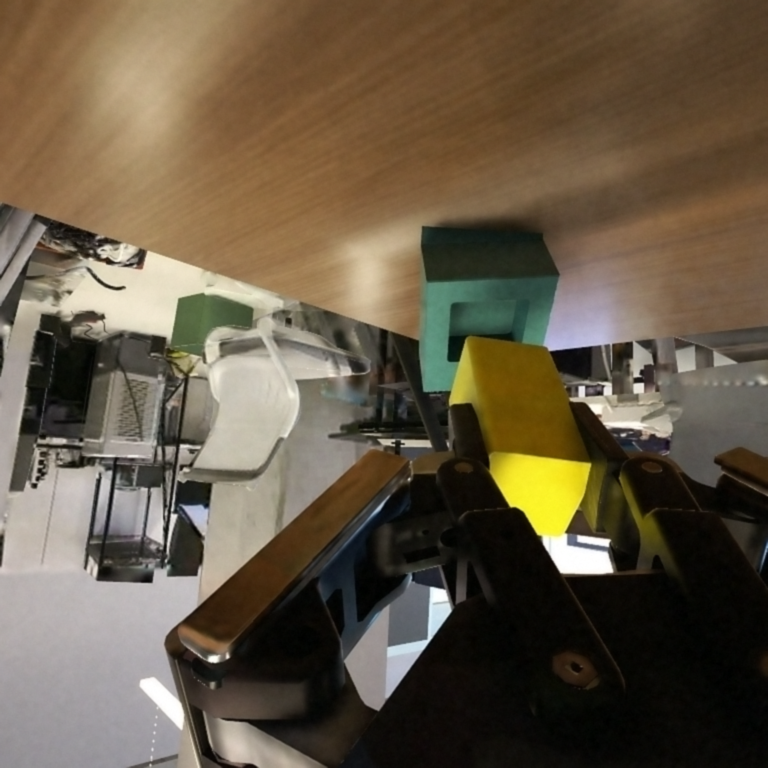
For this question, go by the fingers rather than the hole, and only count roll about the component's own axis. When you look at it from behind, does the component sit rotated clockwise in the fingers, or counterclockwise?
clockwise
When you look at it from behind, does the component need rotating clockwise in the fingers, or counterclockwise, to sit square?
counterclockwise
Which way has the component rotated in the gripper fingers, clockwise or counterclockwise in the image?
Clockwise
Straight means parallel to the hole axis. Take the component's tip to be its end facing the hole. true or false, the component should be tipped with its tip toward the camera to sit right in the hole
true
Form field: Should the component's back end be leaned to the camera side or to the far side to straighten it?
The back end should be leaned 10° to the far side.
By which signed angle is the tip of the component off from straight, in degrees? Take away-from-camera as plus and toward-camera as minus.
+10°
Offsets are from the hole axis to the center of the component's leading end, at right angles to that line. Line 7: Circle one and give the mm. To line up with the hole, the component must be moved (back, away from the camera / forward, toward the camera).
Back, away from the camera, 5 mm
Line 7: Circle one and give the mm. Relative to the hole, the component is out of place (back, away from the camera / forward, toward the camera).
Forward, toward the camera, 5 mm
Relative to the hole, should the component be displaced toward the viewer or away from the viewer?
Away from the viewer
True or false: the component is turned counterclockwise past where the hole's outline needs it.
False
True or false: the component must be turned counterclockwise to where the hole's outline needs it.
True
